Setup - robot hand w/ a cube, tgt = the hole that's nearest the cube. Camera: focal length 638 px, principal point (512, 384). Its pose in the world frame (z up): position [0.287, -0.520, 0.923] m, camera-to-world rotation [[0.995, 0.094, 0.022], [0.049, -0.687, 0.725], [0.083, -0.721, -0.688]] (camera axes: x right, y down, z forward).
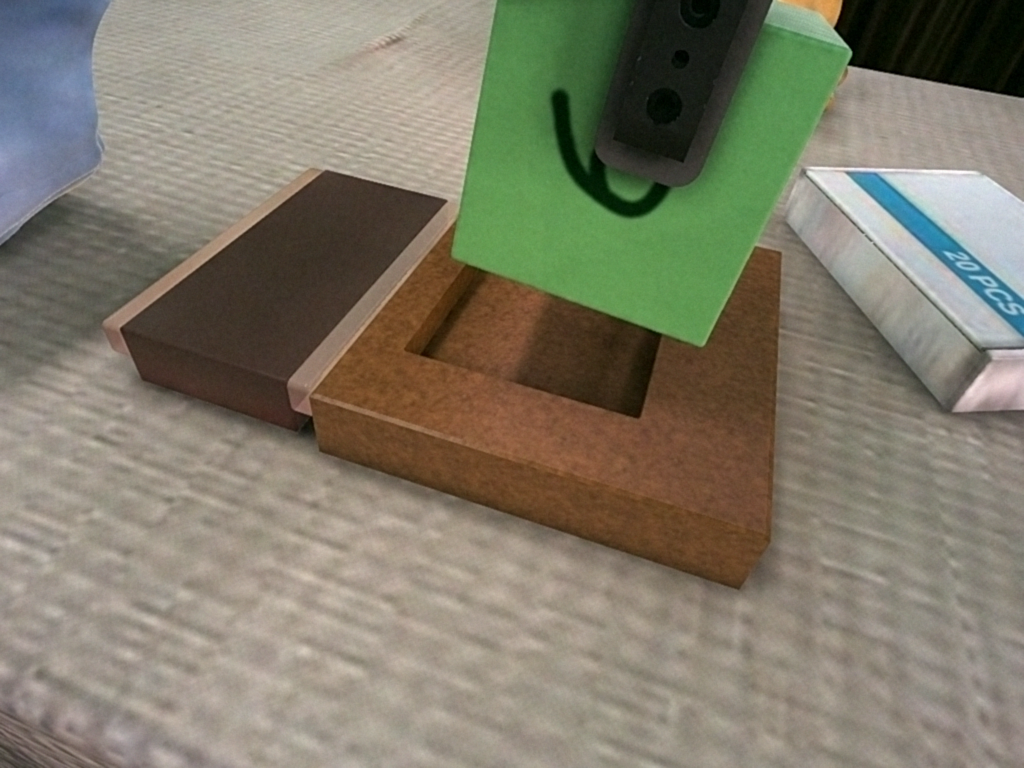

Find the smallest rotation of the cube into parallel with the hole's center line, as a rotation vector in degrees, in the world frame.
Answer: [5, -8, 0]

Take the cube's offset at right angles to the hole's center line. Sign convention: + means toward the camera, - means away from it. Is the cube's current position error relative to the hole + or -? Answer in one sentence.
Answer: The error is +.

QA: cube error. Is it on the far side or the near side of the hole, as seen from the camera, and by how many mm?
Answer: Near side, 2 mm

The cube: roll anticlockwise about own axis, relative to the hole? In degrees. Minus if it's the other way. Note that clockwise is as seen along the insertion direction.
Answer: 0.4

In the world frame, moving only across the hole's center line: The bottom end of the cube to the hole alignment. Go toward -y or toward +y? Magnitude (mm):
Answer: 3 mm +y

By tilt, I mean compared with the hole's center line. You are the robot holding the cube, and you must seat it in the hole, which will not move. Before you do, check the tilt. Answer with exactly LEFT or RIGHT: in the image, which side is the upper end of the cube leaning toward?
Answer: RIGHT

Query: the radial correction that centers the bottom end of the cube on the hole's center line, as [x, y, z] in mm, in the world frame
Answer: [-10.0, 3.3, 0.0]

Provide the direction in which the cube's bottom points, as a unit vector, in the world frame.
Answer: [-0.13, -0.08, -0.99]

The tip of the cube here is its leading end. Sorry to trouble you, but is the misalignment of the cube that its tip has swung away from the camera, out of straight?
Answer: No

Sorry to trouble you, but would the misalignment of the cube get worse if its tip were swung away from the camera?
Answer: No
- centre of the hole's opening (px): (551, 313)
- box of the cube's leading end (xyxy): [449, 179, 714, 350]
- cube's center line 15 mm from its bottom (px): (615, 201)
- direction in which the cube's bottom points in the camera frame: [-0.22, 0.76, 0.62]
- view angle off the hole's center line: 53.2°

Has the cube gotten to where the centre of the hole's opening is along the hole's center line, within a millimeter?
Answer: no
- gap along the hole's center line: 26 mm
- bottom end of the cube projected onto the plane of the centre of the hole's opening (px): (583, 323)
